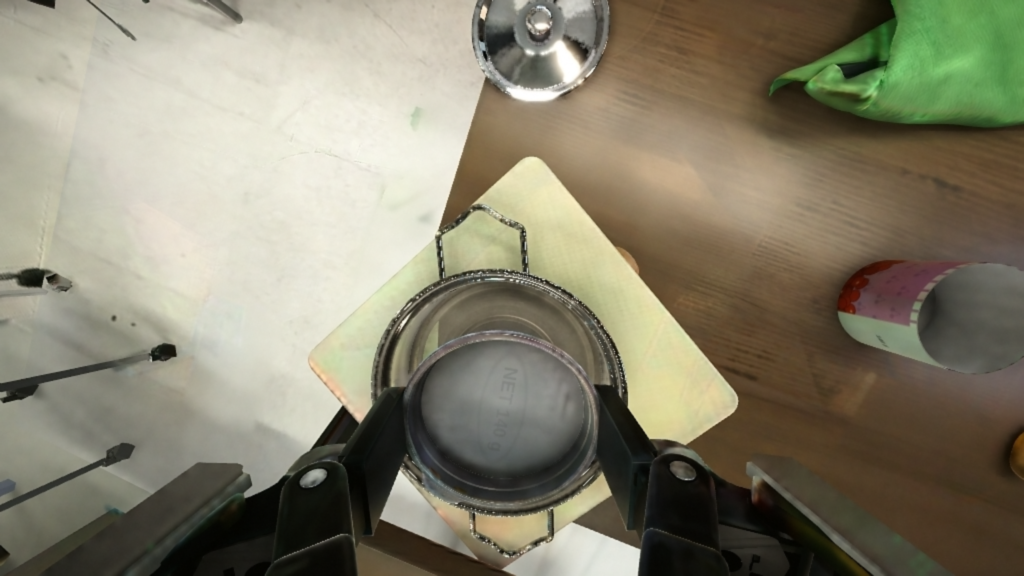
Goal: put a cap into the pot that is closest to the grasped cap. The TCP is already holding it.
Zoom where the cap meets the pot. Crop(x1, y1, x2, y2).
crop(240, 56, 760, 576)
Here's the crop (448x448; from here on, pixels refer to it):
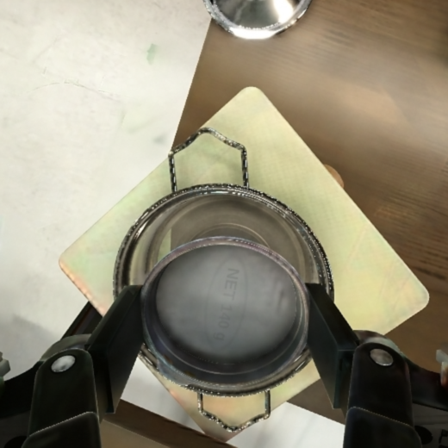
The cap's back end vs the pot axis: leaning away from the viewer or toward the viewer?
away
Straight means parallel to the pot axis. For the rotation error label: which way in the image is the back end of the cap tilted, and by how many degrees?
Right, 6°
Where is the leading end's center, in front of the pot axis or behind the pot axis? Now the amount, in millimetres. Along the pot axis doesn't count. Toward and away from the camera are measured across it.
in front, 1 mm
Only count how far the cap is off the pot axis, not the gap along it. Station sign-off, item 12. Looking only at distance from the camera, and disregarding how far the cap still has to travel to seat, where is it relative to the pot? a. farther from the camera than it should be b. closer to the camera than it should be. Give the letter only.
b
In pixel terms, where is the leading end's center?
(225, 305)
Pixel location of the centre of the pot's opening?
(219, 294)
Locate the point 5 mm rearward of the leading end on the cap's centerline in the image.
(224, 313)
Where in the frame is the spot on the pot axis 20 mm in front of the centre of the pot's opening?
(210, 317)
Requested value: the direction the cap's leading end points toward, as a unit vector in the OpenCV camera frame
[0.04, -0.25, 0.97]
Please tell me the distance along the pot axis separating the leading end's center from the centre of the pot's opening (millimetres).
10 mm
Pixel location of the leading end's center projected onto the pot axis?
(215, 305)
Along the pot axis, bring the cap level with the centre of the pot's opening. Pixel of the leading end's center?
(228, 294)
